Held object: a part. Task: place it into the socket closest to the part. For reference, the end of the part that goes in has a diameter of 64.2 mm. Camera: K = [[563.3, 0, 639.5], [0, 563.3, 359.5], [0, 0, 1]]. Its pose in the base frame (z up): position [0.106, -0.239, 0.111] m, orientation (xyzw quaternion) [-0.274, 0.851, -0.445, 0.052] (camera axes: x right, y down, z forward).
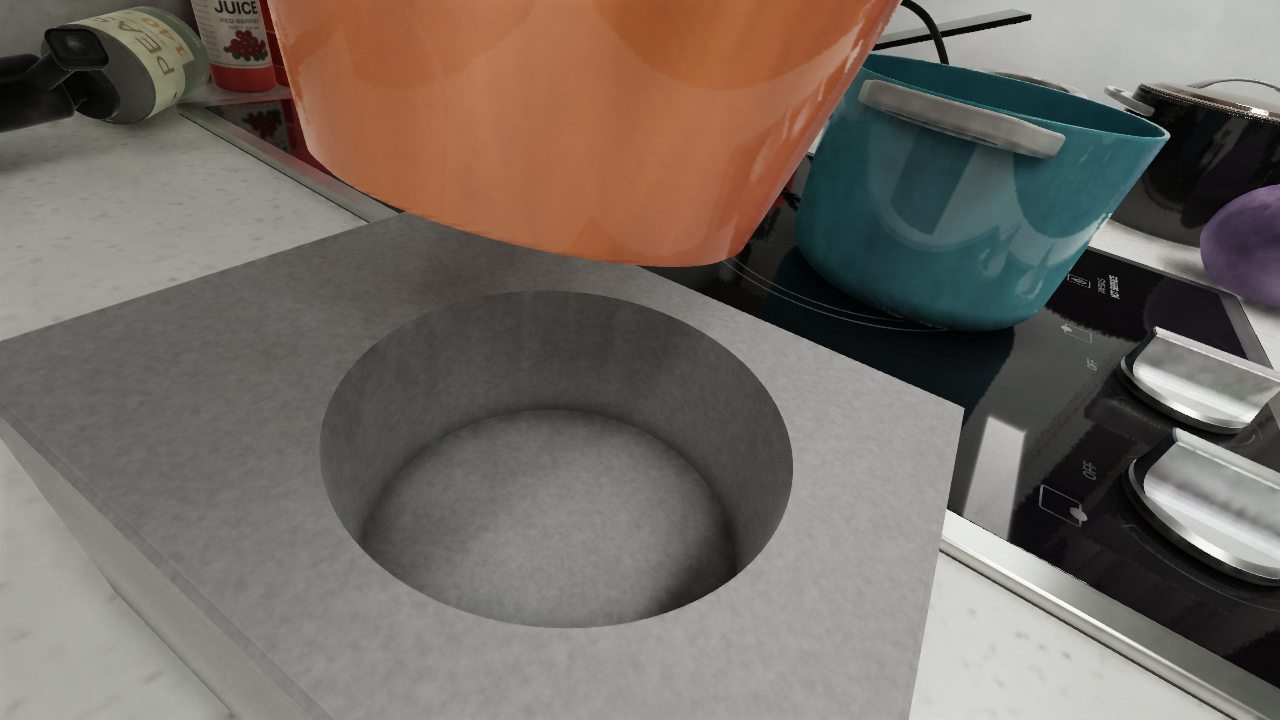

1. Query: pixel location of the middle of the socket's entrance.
[572, 407]

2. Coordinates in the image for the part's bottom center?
[544, 192]

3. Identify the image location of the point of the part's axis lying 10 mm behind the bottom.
[560, 105]

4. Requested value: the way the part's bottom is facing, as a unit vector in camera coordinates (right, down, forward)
[-0.26, 0.87, 0.42]

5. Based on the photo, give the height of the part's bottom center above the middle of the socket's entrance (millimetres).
29

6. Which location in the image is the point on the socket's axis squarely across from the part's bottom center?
[594, 219]

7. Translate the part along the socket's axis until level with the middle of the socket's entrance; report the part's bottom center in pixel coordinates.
[533, 377]

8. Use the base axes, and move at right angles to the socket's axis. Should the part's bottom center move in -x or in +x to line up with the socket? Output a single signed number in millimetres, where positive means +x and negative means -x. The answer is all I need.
-9

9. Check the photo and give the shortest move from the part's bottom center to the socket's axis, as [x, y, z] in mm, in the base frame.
[-8.5, 1.4, 0.0]

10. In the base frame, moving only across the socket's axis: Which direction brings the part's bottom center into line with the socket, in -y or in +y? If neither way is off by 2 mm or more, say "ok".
ok

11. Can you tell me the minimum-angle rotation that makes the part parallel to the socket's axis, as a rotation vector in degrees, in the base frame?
[-12, -1, 0]

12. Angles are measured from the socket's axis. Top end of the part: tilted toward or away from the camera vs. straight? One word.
away

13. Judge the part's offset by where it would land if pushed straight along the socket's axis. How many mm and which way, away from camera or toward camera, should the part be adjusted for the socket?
6 mm toward the camera.

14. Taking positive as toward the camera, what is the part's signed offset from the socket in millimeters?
-6 mm

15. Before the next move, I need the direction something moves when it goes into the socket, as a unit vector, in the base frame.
[0.00, 0.00, -1.00]

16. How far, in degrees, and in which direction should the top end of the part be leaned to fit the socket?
7° to the left

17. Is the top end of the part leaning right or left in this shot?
Right.
